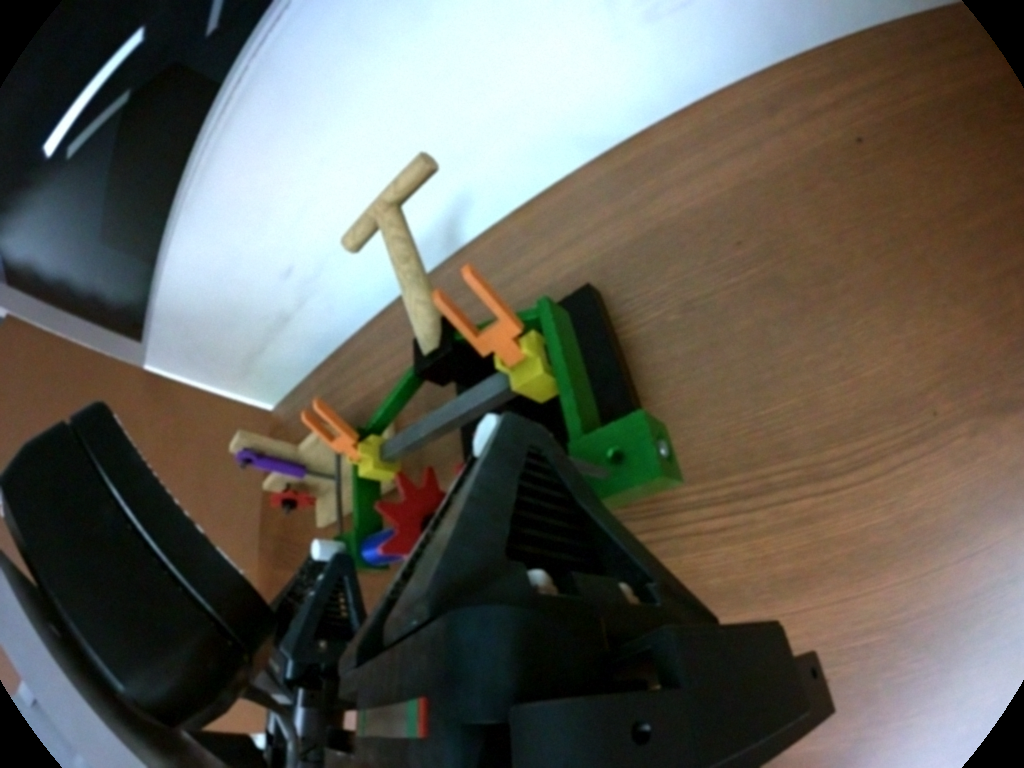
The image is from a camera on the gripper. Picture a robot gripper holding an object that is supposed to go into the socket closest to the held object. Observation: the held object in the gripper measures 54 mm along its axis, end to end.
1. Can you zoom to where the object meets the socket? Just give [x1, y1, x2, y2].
[540, 420, 640, 520]
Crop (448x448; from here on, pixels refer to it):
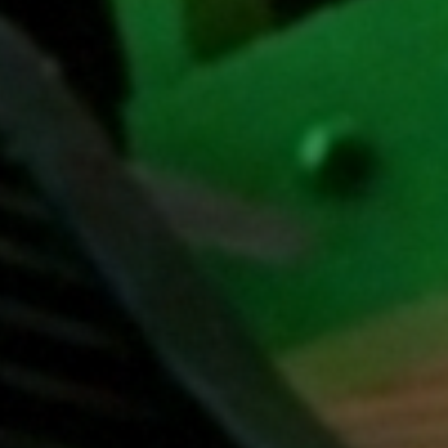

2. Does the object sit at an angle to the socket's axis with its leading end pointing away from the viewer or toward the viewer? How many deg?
toward, 20°

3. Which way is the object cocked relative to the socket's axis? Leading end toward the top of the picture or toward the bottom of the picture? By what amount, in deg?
0°

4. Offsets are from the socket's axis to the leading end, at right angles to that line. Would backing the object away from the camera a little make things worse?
No

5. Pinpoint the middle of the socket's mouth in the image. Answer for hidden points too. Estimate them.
(341, 164)

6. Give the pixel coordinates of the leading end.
(313, 246)

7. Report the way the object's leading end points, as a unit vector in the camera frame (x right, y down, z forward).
[0.84, 0.34, 0.42]

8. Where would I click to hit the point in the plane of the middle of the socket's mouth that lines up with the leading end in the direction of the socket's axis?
(333, 251)
